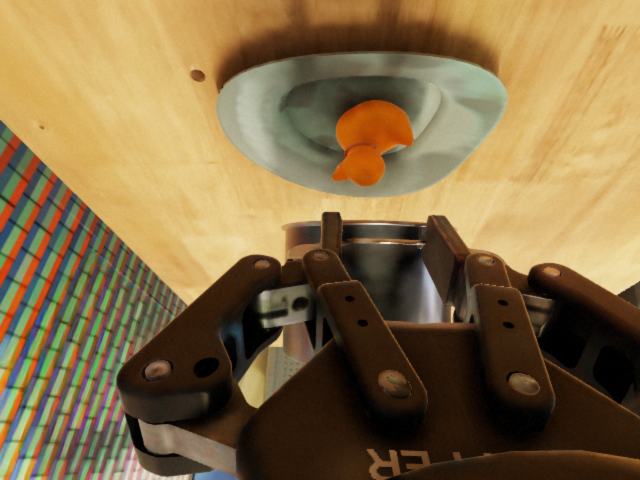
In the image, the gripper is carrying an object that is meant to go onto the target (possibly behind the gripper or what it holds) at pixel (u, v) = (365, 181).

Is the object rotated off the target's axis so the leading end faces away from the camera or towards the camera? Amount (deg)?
Towards, 26°
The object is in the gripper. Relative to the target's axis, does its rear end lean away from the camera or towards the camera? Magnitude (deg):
Away, 26°
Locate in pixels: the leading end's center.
(366, 228)
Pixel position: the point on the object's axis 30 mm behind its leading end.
(366, 281)
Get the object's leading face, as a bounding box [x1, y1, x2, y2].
[281, 218, 457, 234]
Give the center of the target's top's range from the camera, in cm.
24.1 cm
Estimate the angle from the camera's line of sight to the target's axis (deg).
53°
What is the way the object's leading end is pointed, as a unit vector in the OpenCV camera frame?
[0.02, -1.00, 0.05]
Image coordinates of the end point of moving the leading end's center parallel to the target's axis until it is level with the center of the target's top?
(366, 181)
